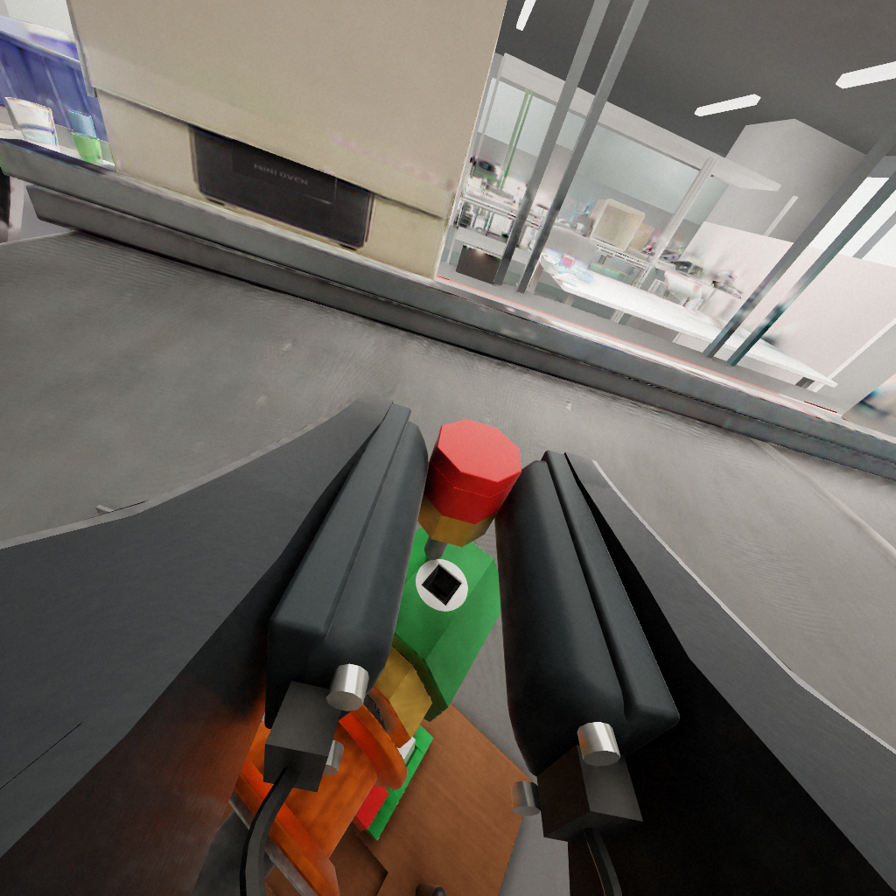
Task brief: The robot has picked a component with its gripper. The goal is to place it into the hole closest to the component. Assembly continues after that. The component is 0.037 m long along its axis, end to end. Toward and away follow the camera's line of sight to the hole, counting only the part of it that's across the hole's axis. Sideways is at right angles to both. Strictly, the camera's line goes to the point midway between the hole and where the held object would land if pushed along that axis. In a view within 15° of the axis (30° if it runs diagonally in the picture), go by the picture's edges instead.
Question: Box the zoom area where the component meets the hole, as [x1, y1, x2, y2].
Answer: [330, 450, 510, 630]
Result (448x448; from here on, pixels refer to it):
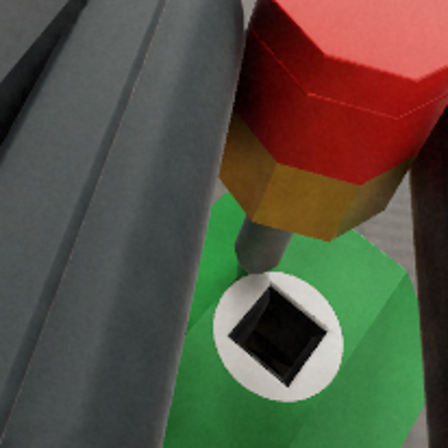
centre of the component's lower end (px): (253, 259)
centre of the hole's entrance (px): (279, 332)
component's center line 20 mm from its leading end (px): (309, 136)
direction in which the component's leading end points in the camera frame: [-0.27, 0.73, 0.63]
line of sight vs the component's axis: 34°
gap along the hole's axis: 0.6 mm
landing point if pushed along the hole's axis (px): (252, 263)
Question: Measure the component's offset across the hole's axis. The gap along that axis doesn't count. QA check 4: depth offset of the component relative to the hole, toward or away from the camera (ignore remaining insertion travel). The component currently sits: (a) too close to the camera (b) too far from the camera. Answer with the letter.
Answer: b
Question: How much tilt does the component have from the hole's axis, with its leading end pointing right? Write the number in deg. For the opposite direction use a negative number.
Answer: 1
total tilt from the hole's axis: 1°
